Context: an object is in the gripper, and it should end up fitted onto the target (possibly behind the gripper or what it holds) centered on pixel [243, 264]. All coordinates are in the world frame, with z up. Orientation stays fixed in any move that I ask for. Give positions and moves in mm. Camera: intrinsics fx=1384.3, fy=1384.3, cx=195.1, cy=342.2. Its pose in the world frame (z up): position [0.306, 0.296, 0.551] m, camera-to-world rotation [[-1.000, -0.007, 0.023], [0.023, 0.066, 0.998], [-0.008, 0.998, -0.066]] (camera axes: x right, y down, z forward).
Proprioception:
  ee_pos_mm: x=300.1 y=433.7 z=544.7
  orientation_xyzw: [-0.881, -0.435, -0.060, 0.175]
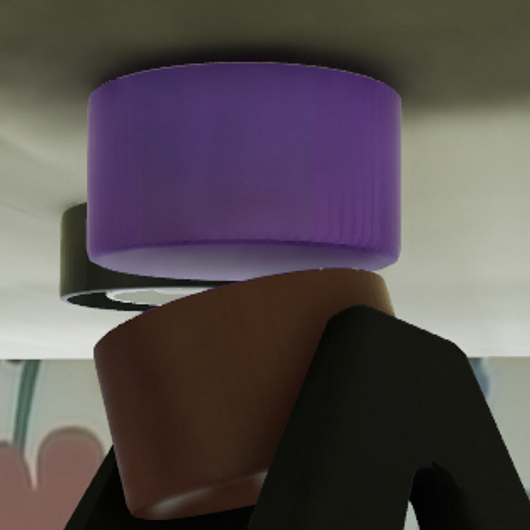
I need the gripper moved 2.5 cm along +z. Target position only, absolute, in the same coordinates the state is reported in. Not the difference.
x=300.1 y=433.7 z=569.7
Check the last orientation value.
[-0.881, -0.435, -0.060, 0.175]
